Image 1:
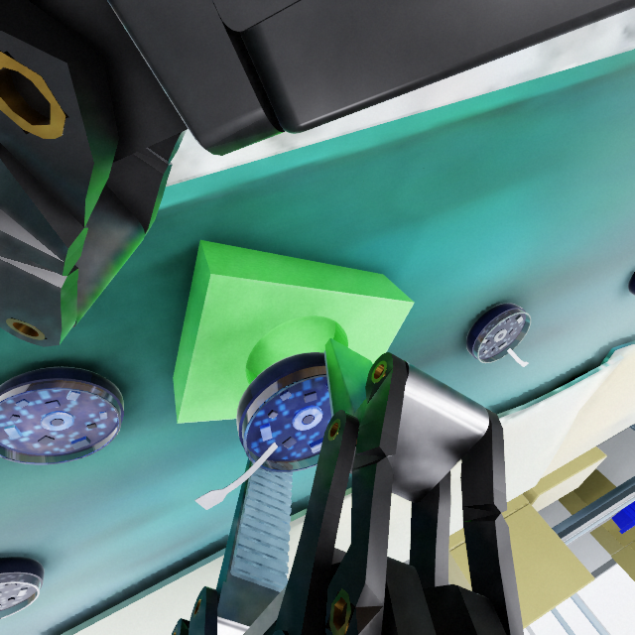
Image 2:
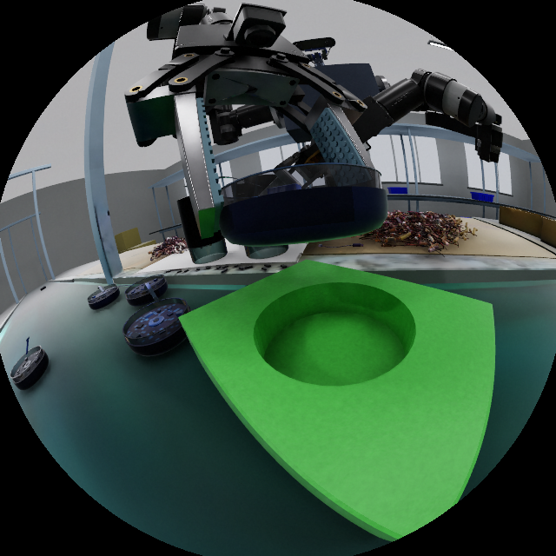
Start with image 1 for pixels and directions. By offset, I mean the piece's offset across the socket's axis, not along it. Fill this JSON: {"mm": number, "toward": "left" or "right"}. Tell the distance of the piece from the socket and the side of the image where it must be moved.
{"mm": 9.8, "toward": "right"}
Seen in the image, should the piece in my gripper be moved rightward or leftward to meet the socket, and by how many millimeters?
Rightward, 9.8 mm
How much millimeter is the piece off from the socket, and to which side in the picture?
9.8 mm to the left
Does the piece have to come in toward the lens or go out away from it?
out
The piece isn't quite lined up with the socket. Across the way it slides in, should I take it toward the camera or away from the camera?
away
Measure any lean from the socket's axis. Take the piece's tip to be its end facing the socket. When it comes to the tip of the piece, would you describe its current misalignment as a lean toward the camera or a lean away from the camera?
Away
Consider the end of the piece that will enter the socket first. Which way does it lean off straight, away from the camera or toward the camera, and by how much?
Away from the camera, 5°
